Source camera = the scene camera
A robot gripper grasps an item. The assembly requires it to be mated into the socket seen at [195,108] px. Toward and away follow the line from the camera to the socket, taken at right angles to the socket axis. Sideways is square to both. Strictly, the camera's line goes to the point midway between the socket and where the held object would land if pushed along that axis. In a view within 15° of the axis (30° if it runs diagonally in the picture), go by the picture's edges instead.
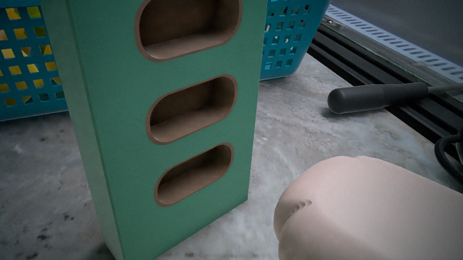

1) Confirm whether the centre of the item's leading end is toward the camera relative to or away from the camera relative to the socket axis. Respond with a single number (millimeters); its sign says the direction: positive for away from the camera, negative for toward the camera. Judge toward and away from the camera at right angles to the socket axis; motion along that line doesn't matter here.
-16.1

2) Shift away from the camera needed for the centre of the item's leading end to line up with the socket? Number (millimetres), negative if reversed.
16.1

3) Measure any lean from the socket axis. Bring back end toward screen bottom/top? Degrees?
Toward screen bottom, 6°
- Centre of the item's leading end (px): (293, 189)
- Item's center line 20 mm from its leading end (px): (364, 230)
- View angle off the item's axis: 68°
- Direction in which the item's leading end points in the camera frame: [-0.73, -0.38, 0.57]
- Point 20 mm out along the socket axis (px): (227, 131)
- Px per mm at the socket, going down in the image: 2.5
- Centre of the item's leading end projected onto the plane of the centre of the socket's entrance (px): (167, 96)
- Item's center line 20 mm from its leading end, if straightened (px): (359, 238)
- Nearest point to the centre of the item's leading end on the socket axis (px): (316, 194)
